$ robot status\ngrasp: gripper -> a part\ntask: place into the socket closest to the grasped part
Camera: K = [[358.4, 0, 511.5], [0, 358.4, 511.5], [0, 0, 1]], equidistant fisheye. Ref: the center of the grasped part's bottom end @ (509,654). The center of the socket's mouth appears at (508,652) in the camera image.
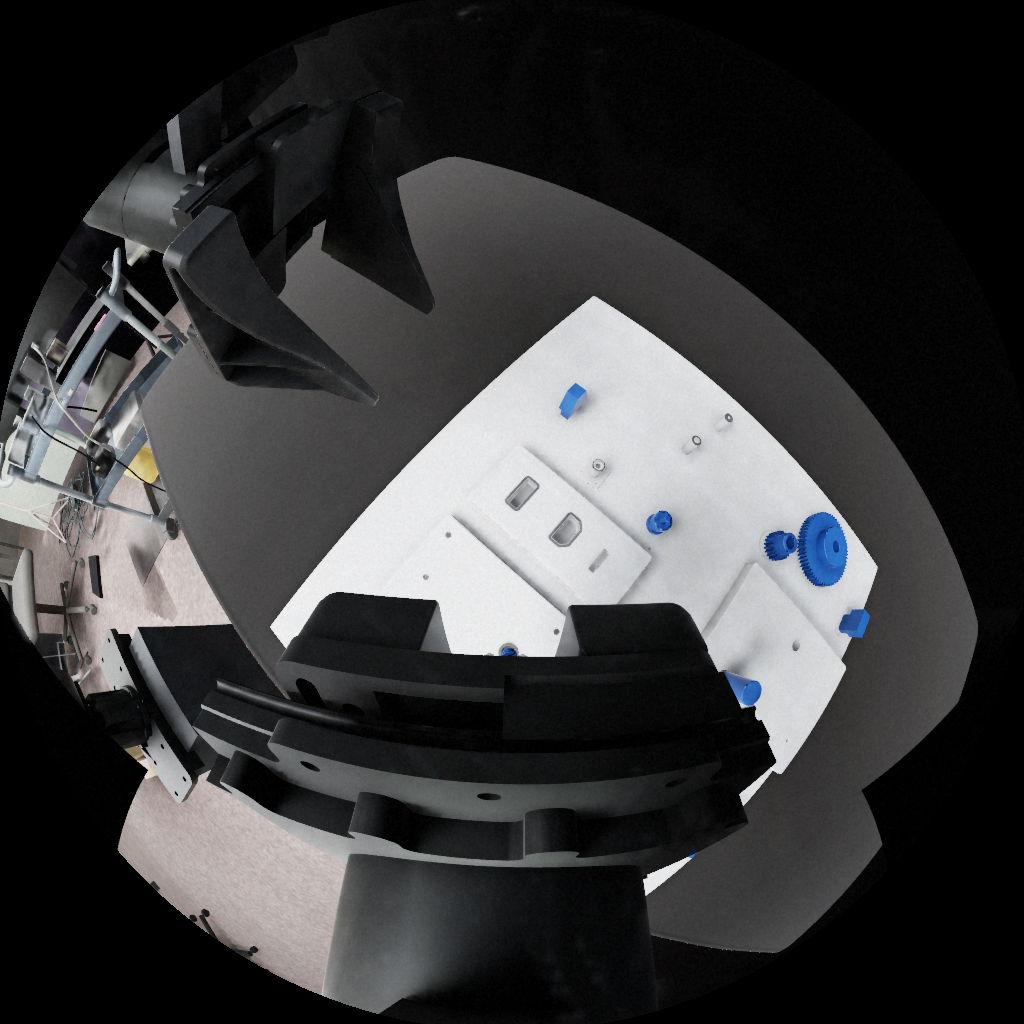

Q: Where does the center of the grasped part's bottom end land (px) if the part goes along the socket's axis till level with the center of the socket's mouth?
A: (510,644)

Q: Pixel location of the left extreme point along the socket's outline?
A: (501,652)

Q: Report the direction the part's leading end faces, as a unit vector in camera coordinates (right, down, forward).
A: [0.06, 0.09, 0.99]

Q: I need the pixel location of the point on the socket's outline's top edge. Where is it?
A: (508,645)

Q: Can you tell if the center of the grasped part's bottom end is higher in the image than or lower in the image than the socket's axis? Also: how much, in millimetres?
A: 5.0 mm higher

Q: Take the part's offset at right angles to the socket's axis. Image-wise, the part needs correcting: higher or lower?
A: Lower
